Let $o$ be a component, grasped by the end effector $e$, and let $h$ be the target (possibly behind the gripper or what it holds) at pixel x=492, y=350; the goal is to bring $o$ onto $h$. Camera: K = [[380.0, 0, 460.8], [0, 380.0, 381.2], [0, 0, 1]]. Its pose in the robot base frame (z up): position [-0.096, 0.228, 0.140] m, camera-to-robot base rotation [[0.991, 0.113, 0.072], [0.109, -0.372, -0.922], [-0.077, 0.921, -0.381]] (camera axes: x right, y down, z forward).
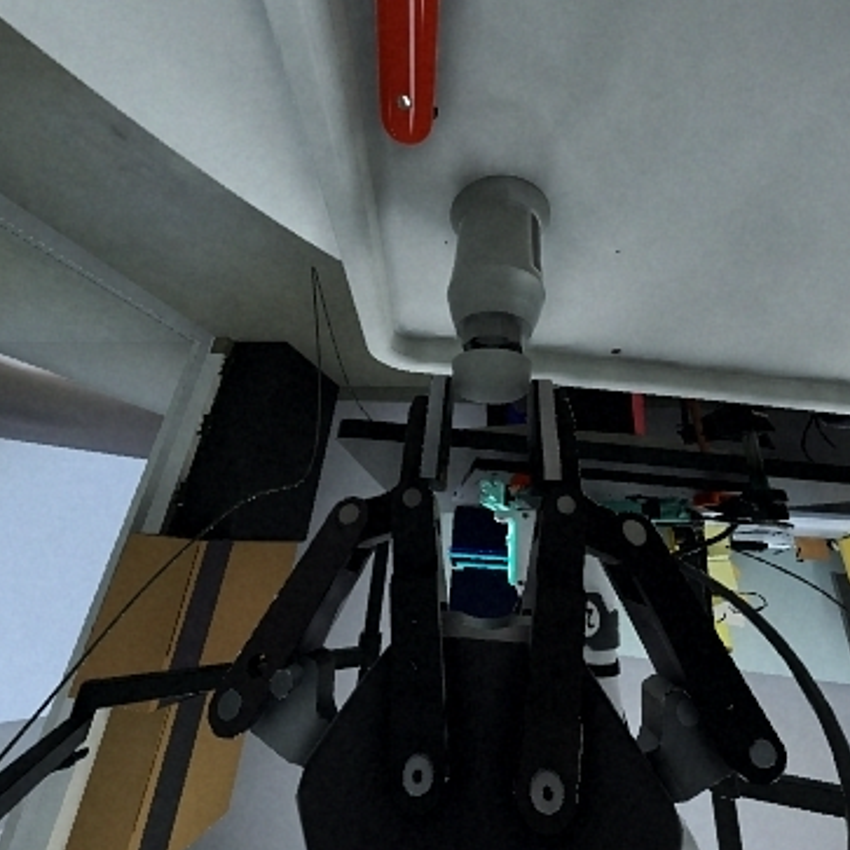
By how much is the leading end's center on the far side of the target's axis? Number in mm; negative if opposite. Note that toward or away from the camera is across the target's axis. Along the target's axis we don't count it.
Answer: -3.2

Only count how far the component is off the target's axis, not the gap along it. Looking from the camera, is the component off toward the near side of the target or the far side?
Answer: Near side

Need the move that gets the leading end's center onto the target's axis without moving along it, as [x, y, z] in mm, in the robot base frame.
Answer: [0.7, -3.1, 0.0]

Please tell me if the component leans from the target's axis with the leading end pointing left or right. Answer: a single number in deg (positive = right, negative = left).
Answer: -1

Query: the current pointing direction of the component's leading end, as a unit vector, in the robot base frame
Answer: [-0.02, 0.00, -1.00]

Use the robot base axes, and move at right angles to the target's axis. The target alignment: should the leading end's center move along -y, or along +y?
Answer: -y
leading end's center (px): [491, 366]
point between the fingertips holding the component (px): [490, 385]
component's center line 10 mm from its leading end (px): [490, 392]
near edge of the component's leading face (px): [492, 348]
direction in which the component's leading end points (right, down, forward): [0.06, -0.92, 0.38]
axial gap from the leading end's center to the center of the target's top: 8.5 mm
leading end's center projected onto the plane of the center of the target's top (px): [492, 346]
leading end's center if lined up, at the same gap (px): [491, 370]
